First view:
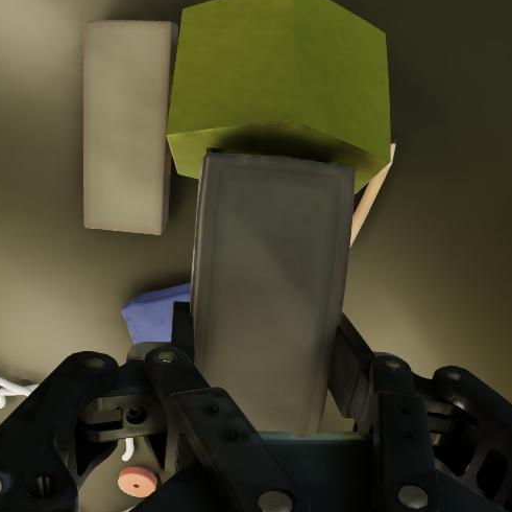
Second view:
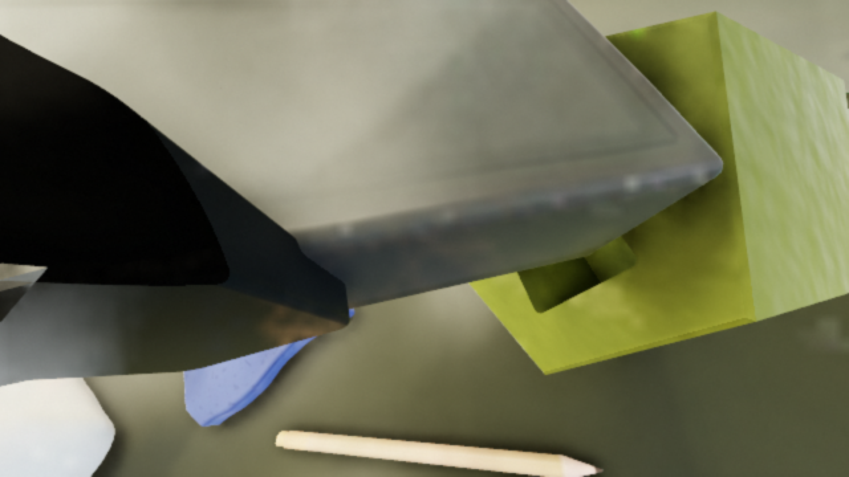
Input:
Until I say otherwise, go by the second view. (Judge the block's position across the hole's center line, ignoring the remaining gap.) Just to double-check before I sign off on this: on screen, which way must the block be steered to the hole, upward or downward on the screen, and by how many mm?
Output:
Downward, 20.7 mm
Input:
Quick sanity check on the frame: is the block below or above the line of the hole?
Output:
Above
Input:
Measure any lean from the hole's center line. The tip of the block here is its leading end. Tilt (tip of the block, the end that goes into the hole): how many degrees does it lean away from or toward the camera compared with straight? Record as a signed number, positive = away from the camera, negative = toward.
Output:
-8°
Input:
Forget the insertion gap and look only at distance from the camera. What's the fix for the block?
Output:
Move it away from the camera.
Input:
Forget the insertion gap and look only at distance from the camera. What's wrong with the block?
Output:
Too close to the camera.
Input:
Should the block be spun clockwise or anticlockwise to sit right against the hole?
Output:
anticlockwise
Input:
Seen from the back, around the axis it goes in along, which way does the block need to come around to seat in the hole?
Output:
Counterclockwise
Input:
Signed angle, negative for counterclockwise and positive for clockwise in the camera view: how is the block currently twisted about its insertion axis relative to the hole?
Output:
6°
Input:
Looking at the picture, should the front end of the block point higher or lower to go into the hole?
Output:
lower
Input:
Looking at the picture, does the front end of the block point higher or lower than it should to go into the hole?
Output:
higher
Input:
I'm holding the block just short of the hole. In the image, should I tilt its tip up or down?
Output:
Down
